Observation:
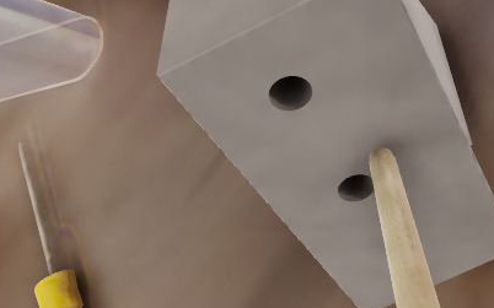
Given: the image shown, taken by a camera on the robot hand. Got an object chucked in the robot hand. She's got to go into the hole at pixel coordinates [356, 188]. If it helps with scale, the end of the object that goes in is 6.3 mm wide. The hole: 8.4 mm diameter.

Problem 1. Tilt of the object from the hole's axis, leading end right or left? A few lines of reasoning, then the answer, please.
Leading end at x=380, y=153
20 mm back along its center line: x=400, y=237
If it were straight, that would be at x=409, y=235
The difference has a component of 8.3 px left
At about 5.62 px/mm, that's 8.3 / 5.62 = 1.5 mm
Its rear end leans asin(1.5 / 20) = 4° that way, so its leading end points right
=> right
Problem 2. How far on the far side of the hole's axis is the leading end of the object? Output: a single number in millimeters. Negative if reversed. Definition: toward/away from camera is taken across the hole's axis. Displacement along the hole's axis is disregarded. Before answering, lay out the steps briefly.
Leading end at x=380, y=153, hole at x=356, y=188
Gap along the axis ≈ 0.5 mm
Pushed straight in, it lands at x=379, y=151
Its miss has a component of 28.5 px towards the camera
Scale that way ≈ 3.18 px/mm
Offset = 28.5 / 3.18 = 9.0 mm
=> -9.0
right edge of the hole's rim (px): x=374, y=182
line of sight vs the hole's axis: 51 degrees
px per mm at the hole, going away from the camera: 3.1
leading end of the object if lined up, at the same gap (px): x=357, y=190
